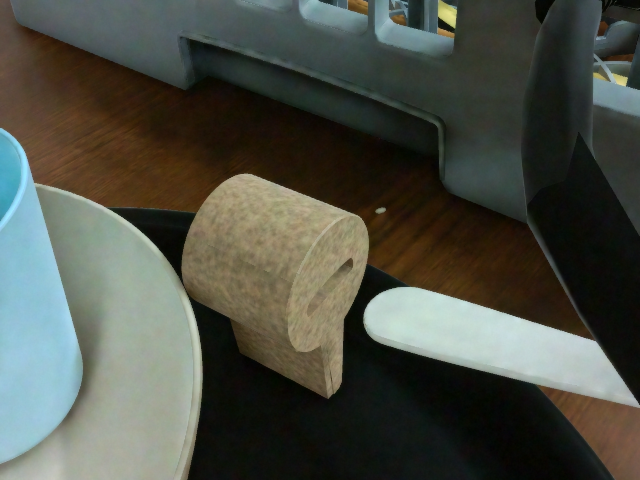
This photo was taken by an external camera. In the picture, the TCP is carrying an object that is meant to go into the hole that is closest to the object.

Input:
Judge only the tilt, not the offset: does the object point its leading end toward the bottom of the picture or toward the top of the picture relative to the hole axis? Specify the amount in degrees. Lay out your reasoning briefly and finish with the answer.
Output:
Leading end at (369, 304)
50 mm back along its center line: (537, 357)
If it were straight, that would be at (536, 378)
The difference has a component of 19.7 px toward the top of the picture
At about 3.97 px/mm, that's 19.7 / 3.97 = 5.0 mm
Its tail end leans asin(5.0 / 50) = 6° that way, so its leading end points toward the bottom of the picture
Answer: 6° down
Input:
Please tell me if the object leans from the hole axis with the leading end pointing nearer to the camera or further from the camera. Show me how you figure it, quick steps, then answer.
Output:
If it were straight, the object would be seen about 69° from end-on
It's seen about 61° from end-on
Its tail end leans 69 - 61 = 8° nearer to the camera, so its leading end points further from the camera
Answer: further
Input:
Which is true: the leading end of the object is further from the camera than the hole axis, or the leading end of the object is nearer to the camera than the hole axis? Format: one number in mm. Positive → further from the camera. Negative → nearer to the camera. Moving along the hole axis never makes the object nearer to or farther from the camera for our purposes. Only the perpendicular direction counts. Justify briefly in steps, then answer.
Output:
Leading end at (369, 304), hole at (330, 284)
Gap along the axis ≈ 10.5 mm
Pushed straight in, it lands at (339, 290)
Its miss has a component of 10.0 px further from the camera
Scale that way ≈ 1.41 px/mm
Offset = 10.0 / 1.41 = 7.1 mm
Answer: 7.1
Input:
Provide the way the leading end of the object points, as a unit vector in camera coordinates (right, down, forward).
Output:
[-0.80, -0.21, 0.56]
